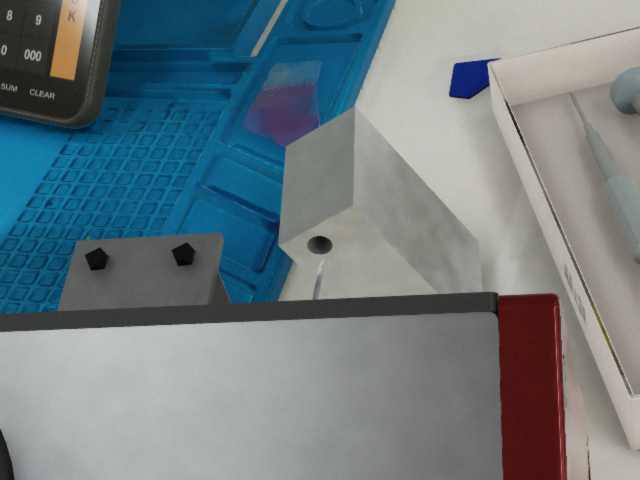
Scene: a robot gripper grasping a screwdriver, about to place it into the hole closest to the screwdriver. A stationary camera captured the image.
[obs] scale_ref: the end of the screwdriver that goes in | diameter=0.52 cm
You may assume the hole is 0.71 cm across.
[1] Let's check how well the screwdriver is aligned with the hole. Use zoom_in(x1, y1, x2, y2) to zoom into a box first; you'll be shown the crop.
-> zoom_in(250, 190, 390, 330)
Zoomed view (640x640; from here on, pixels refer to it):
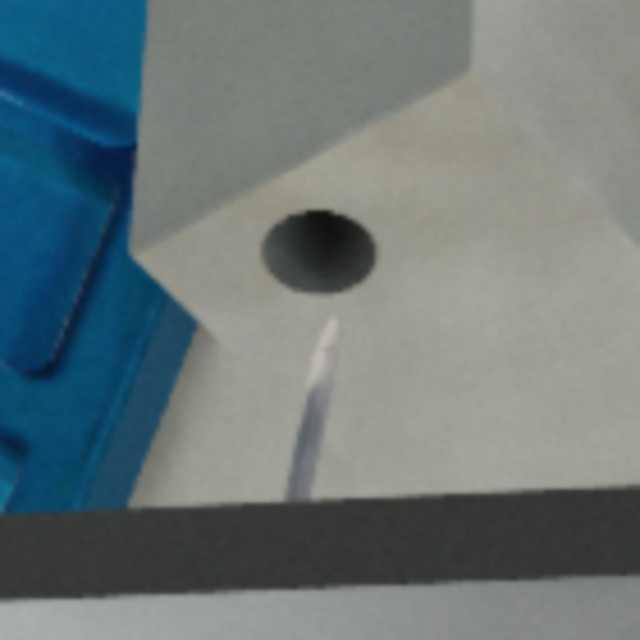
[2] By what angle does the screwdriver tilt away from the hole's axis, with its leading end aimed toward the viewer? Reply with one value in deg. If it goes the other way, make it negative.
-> -0.1
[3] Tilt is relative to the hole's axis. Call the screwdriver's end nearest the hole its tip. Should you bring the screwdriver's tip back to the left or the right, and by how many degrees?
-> The left, 6.5°
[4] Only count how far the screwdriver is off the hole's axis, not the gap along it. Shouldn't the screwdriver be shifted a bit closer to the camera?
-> No
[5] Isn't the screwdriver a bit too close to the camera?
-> Yes
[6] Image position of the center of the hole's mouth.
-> [319, 252]
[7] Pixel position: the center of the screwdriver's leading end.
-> [333, 321]
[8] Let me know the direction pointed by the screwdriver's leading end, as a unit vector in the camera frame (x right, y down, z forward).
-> [0.14, -0.67, 0.73]
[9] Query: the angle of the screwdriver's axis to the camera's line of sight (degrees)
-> 44.1°
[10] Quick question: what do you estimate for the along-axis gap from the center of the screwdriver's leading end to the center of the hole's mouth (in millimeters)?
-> 10.4 mm
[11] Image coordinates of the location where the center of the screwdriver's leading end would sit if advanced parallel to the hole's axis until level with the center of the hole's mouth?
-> [338, 204]
